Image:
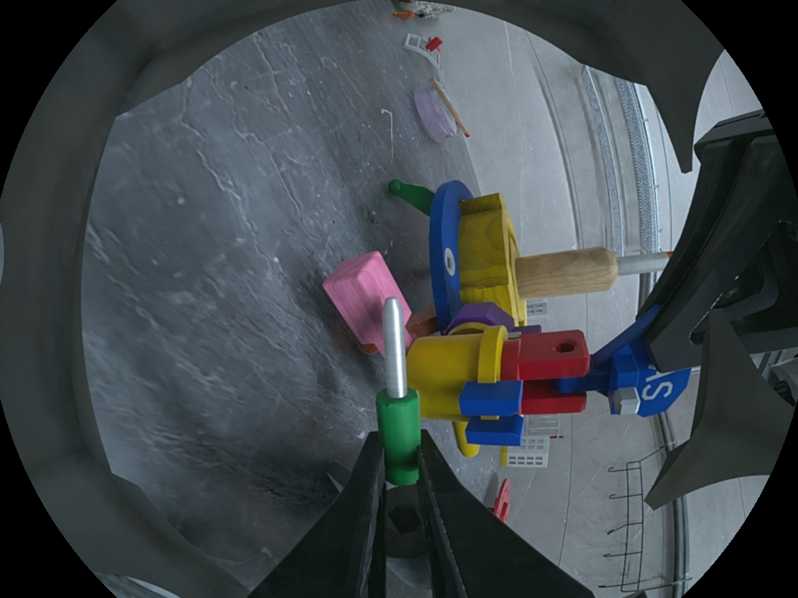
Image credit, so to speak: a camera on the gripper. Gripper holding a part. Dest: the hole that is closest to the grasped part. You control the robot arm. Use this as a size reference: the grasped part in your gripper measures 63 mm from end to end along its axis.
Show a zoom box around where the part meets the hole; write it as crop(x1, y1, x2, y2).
crop(300, 340, 520, 560)
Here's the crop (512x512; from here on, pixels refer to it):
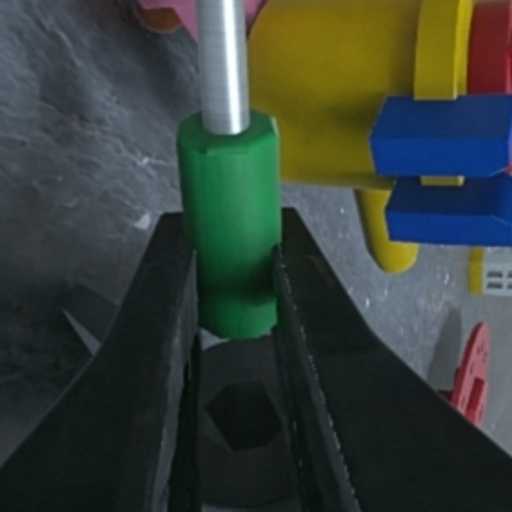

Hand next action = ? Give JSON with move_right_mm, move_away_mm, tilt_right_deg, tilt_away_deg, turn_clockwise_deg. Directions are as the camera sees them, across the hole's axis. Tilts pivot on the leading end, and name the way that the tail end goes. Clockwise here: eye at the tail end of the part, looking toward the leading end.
{"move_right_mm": -6.3, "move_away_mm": 0.2, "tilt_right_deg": -14, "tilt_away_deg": -4, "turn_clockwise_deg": 0}

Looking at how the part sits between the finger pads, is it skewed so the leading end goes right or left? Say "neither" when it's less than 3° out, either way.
neither
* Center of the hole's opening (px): (245, 414)
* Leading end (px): (237, 314)
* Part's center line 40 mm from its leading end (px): (223, 80)
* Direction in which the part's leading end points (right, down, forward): [0.05, 0.99, 0.13]
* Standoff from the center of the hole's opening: 0.0278 m
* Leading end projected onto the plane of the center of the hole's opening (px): (278, 400)
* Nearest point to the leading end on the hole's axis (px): (199, 329)
